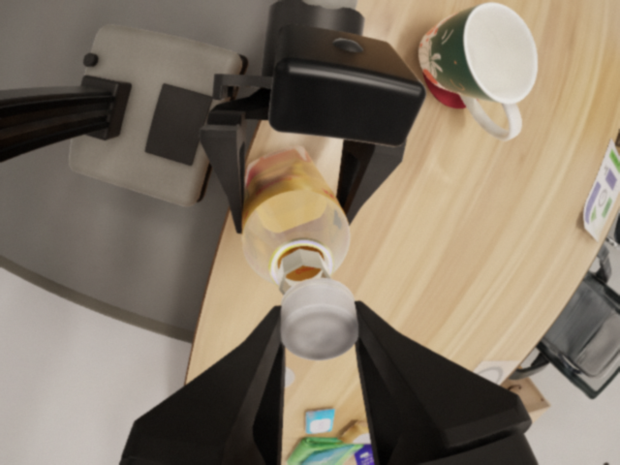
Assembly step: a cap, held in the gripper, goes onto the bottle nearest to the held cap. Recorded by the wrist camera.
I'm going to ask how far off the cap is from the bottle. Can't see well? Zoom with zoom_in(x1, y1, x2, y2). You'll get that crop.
zoom_in(240, 210, 370, 340)
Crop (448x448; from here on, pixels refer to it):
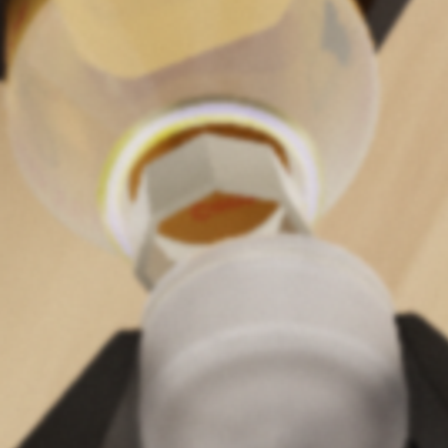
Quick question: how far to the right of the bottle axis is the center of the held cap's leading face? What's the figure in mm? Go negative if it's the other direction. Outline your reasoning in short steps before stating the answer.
Leading end at (268, 339), bottle at (226, 259)
Gap along the axis ≈ 16.7 mm
Pushed straight on, it lands at (248, 256)
Its miss has a component of 21.8 px to the right
Scale that way ≈ 7.79 px/mm
Offset = 21.8 / 7.79 = 2.8 mm
Final answer: +2.8
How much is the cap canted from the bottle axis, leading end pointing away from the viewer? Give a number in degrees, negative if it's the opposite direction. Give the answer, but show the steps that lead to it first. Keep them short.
Leading end at (268, 339)
10 mm back along its center line: (272, 398)
If it were straight, that would be at (283, 397)
The difference has a component of 1.5 px toward the viewer
At about 6.57 px/mm, that's 1.5 / 6.57 = 0.2 mm
Its tail end leans asin(0.2 / 10) = 1° that way, so its leading end points away from the viewer
Final answer: +1
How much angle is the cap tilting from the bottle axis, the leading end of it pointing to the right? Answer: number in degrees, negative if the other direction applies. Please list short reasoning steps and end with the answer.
Leading end at (268, 339)
10 mm back along its center line: (272, 398)
If it were straight, that would be at (283, 397)
The difference has a component of 10.8 px to the left
At about 9.33 px/mm, that's 10.8 / 9.33 = 1.2 mm
Its tail end leans asin(1.2 / 10) = 7° that way, so its leading end points to the right
Final answer: +7
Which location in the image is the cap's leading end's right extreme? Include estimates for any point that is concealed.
(397, 317)
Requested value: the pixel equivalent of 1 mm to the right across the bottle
7.8
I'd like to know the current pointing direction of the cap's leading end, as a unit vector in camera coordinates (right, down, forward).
[-0.02, -0.42, 0.91]
